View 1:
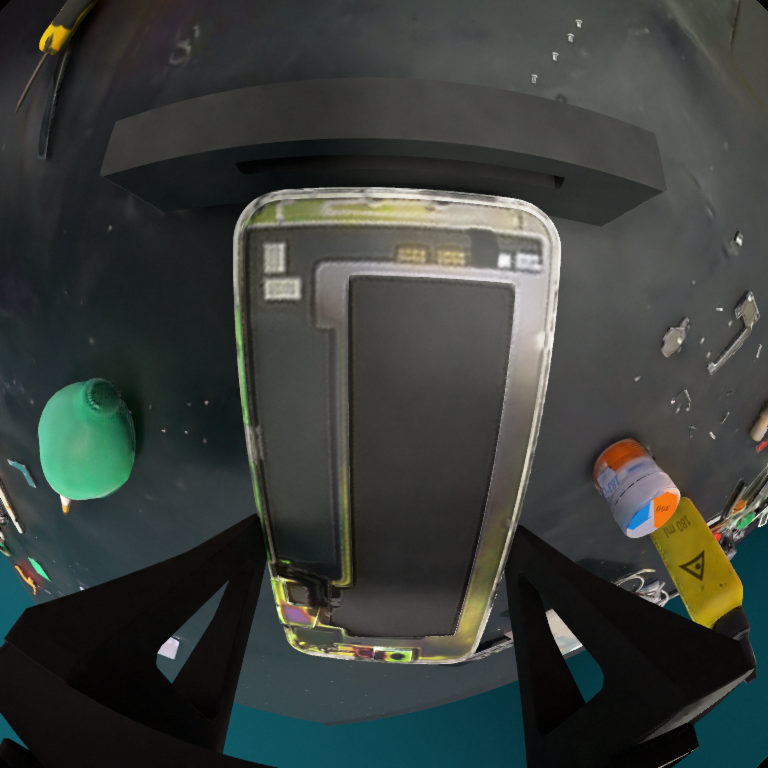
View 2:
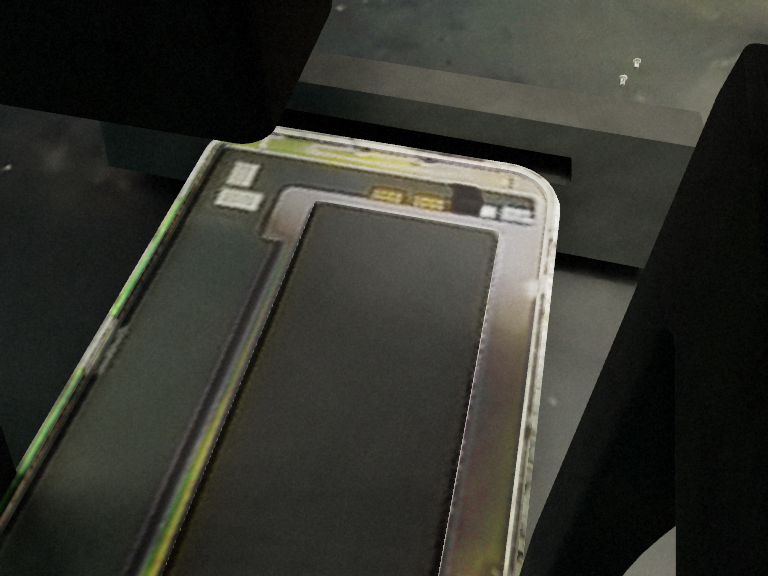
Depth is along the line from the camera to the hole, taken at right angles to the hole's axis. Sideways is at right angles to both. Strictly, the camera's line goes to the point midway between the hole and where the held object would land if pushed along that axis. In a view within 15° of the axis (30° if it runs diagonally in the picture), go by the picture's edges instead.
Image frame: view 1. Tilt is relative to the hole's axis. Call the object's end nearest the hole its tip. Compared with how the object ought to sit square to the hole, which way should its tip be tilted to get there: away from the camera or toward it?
Away from the camera
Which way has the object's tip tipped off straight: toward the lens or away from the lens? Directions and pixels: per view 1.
Toward the lens, by 13°.
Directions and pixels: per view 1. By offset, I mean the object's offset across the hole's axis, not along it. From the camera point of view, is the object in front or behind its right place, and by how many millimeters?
In front, 3.0 mm
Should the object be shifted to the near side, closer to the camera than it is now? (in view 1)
No
